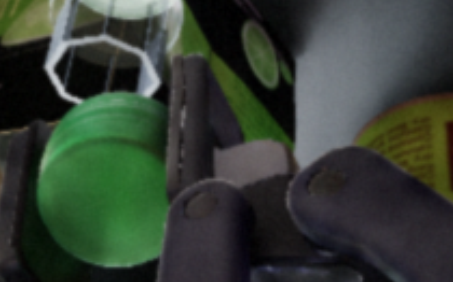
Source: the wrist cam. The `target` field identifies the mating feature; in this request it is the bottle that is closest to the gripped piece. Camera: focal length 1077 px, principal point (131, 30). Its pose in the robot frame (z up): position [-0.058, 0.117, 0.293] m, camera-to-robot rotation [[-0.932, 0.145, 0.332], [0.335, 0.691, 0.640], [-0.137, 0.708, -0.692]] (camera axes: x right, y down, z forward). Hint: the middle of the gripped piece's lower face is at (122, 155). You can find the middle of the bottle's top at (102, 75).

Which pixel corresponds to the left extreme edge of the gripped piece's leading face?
(50, 141)

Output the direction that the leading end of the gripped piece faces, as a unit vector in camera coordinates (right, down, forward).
[0.08, -0.32, 0.94]

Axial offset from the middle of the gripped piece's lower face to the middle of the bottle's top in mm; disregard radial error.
13.6 mm

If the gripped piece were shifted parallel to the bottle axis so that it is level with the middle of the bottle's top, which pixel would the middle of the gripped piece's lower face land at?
(133, 97)

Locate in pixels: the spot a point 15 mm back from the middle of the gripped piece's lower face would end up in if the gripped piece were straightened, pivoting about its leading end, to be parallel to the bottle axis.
(109, 227)

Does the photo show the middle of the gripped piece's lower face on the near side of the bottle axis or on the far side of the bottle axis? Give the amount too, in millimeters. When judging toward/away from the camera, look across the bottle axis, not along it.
far side, 4.4 mm

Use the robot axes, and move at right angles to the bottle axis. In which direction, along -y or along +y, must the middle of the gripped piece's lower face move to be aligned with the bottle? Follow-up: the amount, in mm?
-y, 6.9 mm

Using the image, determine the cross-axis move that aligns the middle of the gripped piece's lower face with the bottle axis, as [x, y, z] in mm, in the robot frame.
[3.6, -6.9, 0.0]

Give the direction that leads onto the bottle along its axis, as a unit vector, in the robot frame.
[0.00, 0.00, -1.00]

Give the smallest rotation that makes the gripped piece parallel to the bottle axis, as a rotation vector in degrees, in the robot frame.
[-24, 11, 0]

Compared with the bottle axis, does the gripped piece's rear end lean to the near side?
yes
